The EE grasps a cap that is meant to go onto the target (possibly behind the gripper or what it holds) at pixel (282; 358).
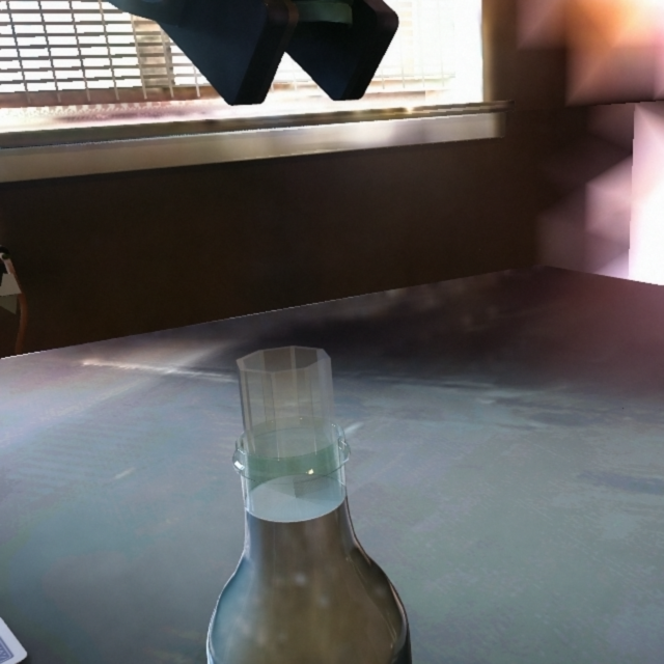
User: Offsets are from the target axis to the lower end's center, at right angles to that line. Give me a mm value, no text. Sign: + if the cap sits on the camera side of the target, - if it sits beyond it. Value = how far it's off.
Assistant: -12.8

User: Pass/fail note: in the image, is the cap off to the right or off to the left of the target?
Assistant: Off to the right

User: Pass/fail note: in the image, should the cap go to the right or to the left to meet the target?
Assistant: To the left
